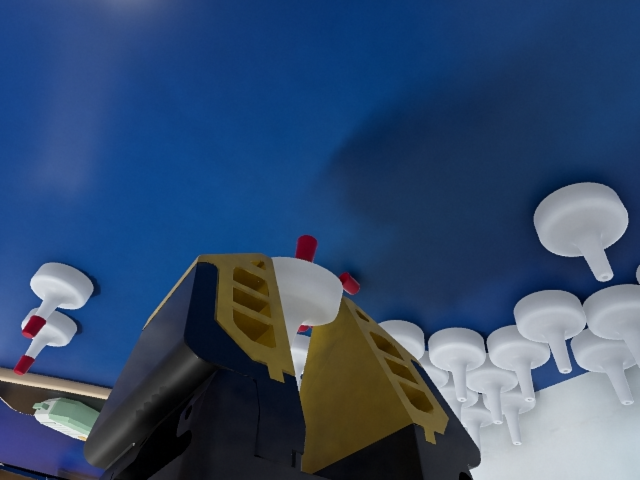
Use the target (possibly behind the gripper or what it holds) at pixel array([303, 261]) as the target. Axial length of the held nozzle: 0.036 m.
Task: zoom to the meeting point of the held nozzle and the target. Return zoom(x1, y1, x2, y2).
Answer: zoom(220, 220, 370, 370)
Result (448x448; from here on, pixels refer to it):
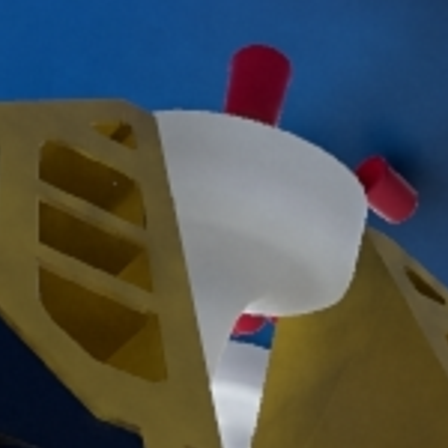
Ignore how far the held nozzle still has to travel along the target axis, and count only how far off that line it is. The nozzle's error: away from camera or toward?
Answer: Toward the camera.
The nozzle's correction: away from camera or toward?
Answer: Away from the camera.
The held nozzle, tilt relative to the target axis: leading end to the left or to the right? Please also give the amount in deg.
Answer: right, 3.9°
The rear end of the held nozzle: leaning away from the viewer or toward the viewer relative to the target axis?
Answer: away
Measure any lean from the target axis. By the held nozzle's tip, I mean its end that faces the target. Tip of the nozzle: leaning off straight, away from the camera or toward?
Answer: Toward
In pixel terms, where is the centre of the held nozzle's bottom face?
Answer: (238, 178)
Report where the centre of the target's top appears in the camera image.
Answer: (249, 124)
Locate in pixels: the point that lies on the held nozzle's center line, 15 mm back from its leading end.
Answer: (205, 293)
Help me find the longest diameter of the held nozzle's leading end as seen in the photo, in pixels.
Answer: 265 px
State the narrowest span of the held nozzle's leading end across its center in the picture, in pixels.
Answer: 111 px
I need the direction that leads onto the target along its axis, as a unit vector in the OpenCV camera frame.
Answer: [0.12, -0.70, 0.71]
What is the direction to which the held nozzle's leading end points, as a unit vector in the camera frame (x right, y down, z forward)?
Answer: [0.23, -0.83, 0.50]
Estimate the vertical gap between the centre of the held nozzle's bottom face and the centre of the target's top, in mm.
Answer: 10.6 mm
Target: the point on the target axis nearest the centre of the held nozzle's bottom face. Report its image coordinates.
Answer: (236, 188)
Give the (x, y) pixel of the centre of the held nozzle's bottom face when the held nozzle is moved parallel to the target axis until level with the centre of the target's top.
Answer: (251, 114)
